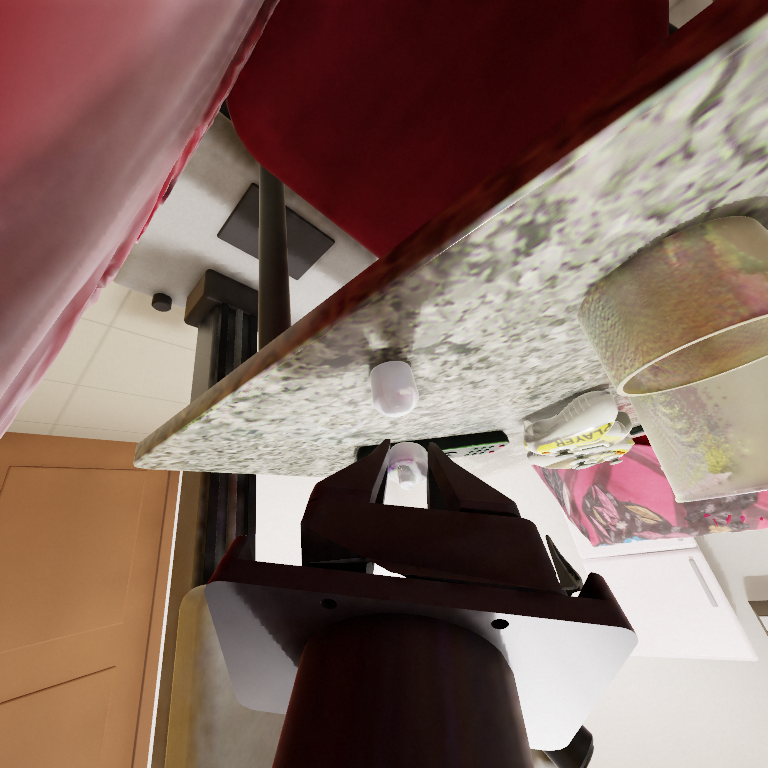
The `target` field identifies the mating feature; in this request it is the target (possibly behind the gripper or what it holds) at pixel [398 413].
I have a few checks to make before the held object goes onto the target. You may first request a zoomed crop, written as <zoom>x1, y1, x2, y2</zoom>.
<zoom>360, 380, 490, 510</zoom>
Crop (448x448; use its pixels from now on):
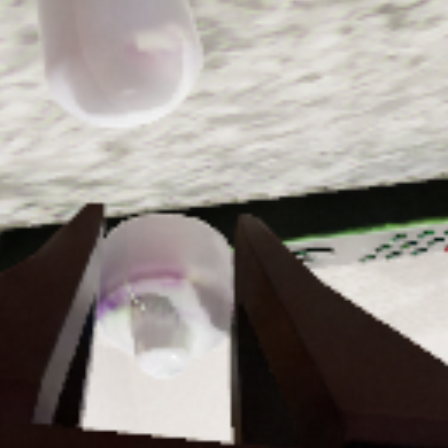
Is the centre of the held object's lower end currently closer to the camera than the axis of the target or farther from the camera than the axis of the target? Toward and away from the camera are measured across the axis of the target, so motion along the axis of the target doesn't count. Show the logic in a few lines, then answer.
Leading end at (165, 257), target at (133, 113)
Gap along the axis ≈ 28.0 mm
Pushed straight on, it lands at (134, 103)
Its miss has a component of 10.0 px closer to the camera
Scale that way ≈ 1.96 px/mm
Offset = 10.0 / 1.96 = 5.1 mm
Answer: Closer
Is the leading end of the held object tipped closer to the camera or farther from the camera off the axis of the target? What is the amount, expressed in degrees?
29° farther
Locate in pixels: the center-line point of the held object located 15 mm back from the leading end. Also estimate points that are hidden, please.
(163, 332)
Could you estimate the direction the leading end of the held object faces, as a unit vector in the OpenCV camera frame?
[0.08, -0.60, 0.80]
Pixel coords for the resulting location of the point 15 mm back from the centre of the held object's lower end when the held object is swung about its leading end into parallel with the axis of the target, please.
(184, 349)
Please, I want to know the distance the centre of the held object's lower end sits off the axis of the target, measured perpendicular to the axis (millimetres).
5.1
